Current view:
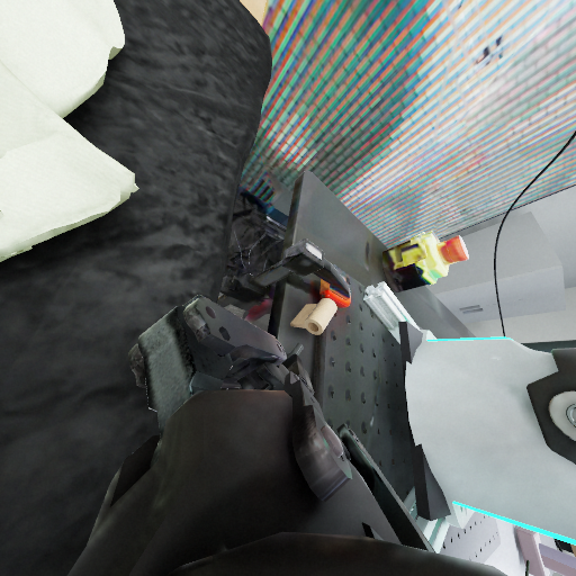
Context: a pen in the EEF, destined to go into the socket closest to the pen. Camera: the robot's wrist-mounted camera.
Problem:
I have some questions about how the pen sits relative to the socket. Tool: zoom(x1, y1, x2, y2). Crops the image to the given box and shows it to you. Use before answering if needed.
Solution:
zoom(240, 270, 360, 390)
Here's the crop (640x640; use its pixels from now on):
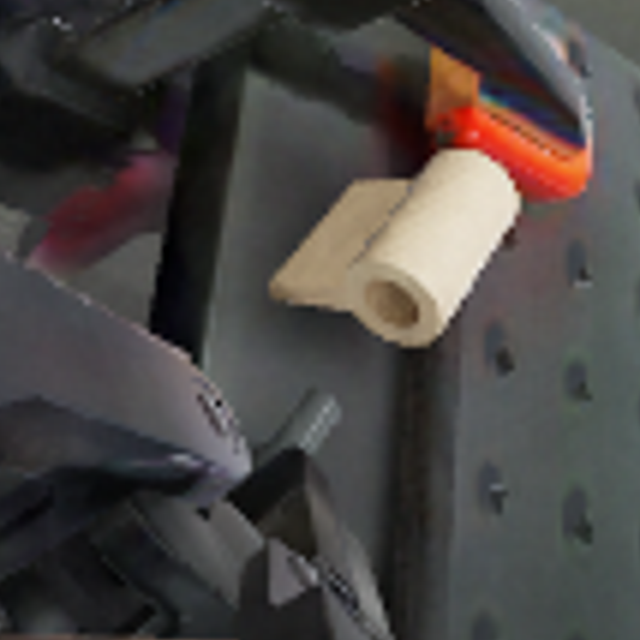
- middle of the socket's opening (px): (391, 303)
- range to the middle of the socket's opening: 18.2 cm
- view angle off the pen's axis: 73 degrees
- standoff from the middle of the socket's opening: 22.1 mm
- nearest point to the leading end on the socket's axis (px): (324, 398)
